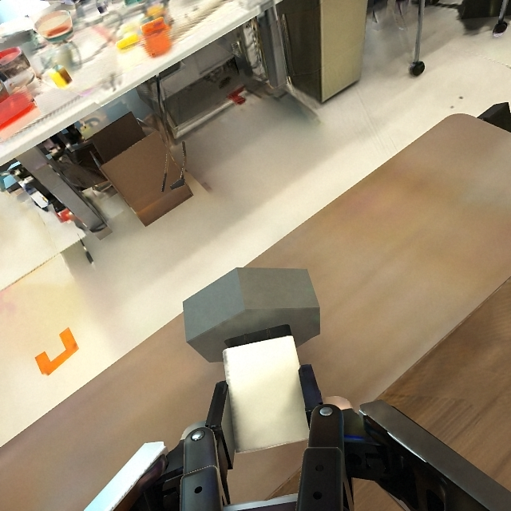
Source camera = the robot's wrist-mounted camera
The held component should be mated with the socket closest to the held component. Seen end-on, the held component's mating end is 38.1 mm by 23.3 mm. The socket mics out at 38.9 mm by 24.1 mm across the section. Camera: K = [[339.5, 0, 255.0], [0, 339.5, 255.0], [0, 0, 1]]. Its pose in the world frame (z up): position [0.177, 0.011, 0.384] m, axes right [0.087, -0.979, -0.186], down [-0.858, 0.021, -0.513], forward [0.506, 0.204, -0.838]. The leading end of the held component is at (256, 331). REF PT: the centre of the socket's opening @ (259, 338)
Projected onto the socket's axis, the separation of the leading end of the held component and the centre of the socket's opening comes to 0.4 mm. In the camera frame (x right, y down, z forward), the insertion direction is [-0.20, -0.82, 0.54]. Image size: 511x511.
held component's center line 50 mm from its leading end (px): (275, 430)
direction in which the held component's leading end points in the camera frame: [-0.18, -0.84, 0.51]
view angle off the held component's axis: 72.0 degrees
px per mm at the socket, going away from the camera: 0.6
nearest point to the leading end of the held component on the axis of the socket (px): (259, 339)
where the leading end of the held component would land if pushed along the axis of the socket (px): (256, 331)

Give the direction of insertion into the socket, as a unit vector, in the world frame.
[0.96, 0.29, 0.00]

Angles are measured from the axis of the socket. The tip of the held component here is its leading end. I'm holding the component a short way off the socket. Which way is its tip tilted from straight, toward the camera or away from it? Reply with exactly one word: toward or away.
toward

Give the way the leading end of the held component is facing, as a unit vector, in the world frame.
[0.97, 0.26, 0.04]

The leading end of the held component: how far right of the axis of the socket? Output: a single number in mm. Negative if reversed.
-0.5

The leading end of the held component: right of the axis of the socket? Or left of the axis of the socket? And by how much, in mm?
left, 0.5 mm

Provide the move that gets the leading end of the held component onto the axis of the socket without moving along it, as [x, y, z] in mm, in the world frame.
[-0.2, 0.8, -12.4]

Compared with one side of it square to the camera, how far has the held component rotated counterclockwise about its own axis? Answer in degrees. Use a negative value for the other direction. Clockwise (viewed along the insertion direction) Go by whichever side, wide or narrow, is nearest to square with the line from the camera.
3.9

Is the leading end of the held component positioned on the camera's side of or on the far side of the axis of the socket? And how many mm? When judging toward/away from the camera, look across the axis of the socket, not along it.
camera's side, 12.4 mm

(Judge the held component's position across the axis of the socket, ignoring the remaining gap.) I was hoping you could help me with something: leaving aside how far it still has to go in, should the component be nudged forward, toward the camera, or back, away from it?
back
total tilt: 2.9 degrees
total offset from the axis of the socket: 12.4 mm
